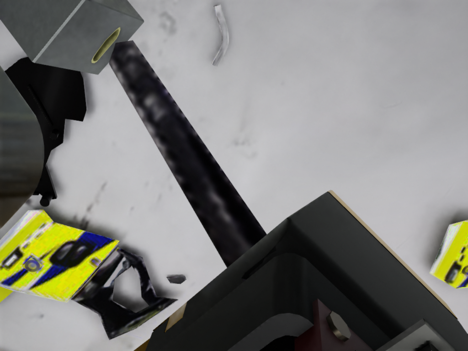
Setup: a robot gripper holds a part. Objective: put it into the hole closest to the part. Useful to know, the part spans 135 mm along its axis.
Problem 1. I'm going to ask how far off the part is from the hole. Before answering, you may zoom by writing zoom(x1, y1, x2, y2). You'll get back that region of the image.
zoom(50, 0, 250, 200)
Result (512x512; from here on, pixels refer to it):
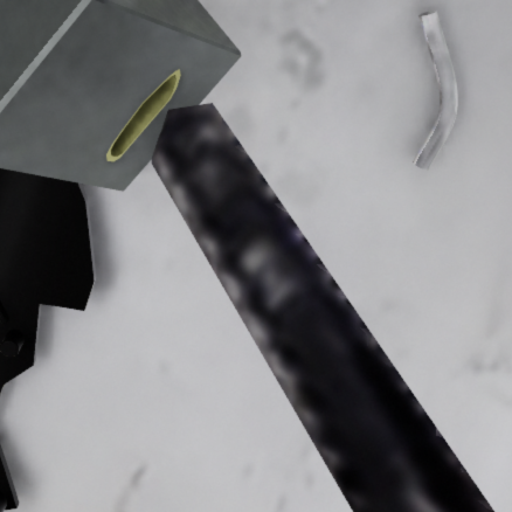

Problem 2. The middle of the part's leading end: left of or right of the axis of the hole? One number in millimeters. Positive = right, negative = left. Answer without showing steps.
2.3

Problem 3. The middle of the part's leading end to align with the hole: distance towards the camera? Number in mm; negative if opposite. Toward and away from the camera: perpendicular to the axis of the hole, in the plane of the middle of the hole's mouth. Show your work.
Leading end at x=167, y=115, hole at x=143, y=116
Gap along the axis ≈ 3.9 mm
Pushed straight in, it lands at x=149, y=92
Its miss has a component of 15.5 px towards the camera
Scale that way ≈ 4.35 px/mm
Offset = 15.5 / 4.35 = 3.6 mm
Answer: -3.6

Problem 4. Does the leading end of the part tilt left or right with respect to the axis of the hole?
right

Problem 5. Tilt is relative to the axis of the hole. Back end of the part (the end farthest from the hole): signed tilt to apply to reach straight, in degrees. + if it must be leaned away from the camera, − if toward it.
11°

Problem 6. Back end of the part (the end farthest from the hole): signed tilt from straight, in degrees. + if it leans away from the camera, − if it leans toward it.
-11°
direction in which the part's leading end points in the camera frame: [-0.52, -0.76, 0.38]
